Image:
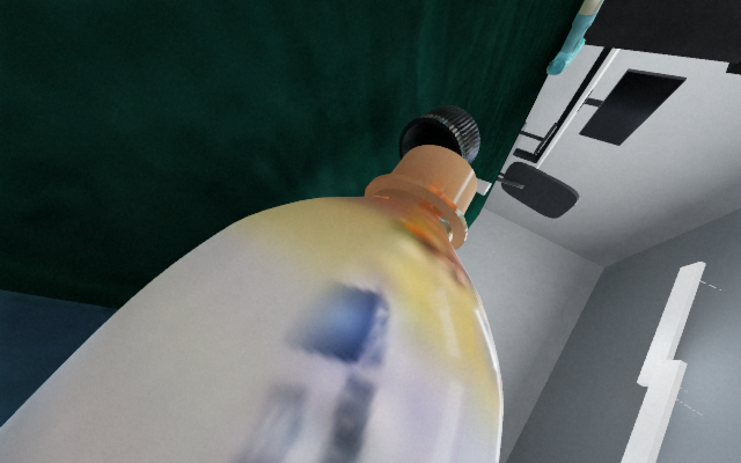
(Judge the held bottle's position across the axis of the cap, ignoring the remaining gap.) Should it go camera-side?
No.

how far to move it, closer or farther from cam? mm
farther, 14 mm

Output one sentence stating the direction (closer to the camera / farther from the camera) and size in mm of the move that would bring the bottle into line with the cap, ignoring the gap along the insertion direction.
Move it 14 mm farther from the camera.

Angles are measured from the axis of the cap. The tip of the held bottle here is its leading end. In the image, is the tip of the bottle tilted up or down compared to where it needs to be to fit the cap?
up

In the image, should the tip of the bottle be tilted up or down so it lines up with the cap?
down
